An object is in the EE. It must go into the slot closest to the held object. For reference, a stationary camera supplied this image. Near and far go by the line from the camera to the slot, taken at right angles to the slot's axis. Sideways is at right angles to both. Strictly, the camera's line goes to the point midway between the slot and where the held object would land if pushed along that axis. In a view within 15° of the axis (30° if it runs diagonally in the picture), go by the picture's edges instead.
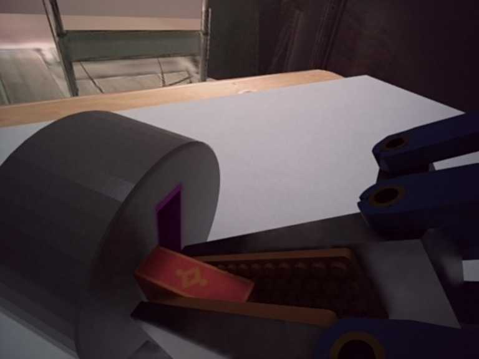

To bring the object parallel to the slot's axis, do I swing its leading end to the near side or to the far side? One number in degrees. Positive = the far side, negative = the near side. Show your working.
If it were straight, the object would be seen about 72° from end-on
It's seen about 58° from end-on
Its tail end leans 72 - 58 = 14° to the near side, so its leading end points to the far side
So: -14
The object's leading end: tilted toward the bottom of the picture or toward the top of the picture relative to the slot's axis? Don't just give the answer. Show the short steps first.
Leading end at (166, 300)
10 mm back along its center line: (191, 312)
If it were straight, that would be at (193, 314)
The difference has a component of 1.3 px toward the top of the picture
At about 3.6 px/mm, that's 1.3 / 3.6 = 0.4 mm
Its tail end leans asin(0.4 / 10) = 2° that way, so its leading end points toward the bottom of the picture
So: down
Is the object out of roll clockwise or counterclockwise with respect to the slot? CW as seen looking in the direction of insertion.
counterclockwise
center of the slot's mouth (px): (171, 248)
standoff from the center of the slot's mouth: 6.8 mm
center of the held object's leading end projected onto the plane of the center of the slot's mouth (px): (148, 291)
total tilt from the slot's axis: 14°
